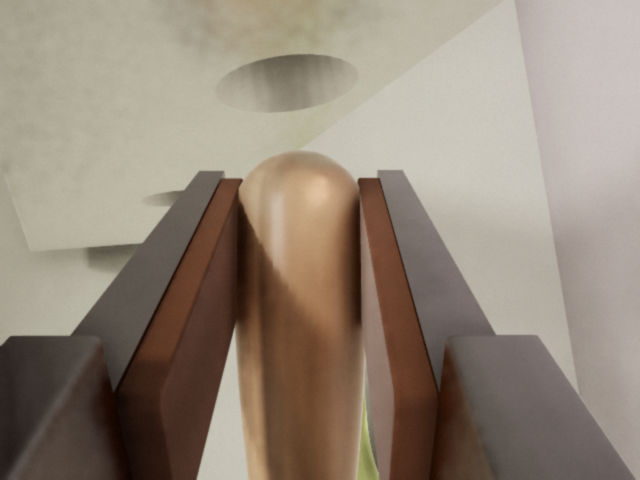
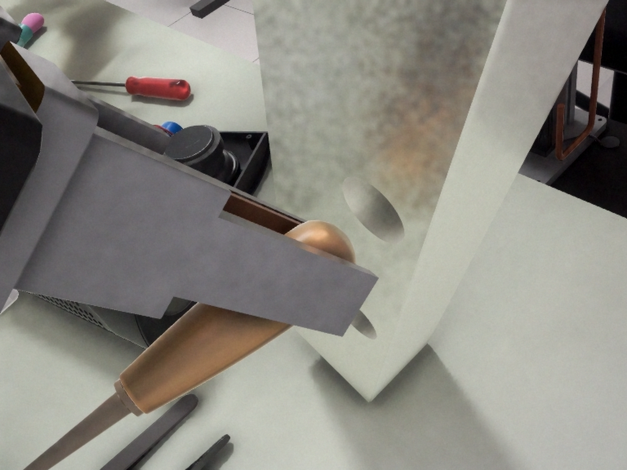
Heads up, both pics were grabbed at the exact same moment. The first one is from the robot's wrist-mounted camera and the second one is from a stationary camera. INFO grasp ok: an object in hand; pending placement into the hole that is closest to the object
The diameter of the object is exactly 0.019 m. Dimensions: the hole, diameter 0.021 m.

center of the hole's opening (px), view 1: [287, 87]
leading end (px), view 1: [299, 152]
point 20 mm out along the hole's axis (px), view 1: [305, 221]
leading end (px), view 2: [346, 237]
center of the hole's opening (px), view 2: [372, 211]
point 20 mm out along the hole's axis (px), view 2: [315, 262]
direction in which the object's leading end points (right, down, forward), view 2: [0.79, -0.58, 0.22]
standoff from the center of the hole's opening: 9.9 mm
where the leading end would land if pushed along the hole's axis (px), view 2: [374, 212]
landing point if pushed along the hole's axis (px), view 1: [291, 87]

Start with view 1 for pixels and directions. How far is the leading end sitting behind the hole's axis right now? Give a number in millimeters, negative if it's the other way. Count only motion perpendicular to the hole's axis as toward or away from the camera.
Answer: 0.3

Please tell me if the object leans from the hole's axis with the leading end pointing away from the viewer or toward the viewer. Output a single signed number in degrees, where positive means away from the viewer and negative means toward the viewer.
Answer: -1

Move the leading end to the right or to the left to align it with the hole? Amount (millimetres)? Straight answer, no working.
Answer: 0.6 mm left

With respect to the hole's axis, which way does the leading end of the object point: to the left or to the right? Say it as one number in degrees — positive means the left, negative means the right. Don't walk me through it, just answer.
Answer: -7

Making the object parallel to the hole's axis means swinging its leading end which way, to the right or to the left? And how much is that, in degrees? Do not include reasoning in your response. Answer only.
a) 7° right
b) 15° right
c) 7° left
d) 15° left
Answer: c

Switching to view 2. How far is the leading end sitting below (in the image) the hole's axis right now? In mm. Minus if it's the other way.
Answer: 0.6
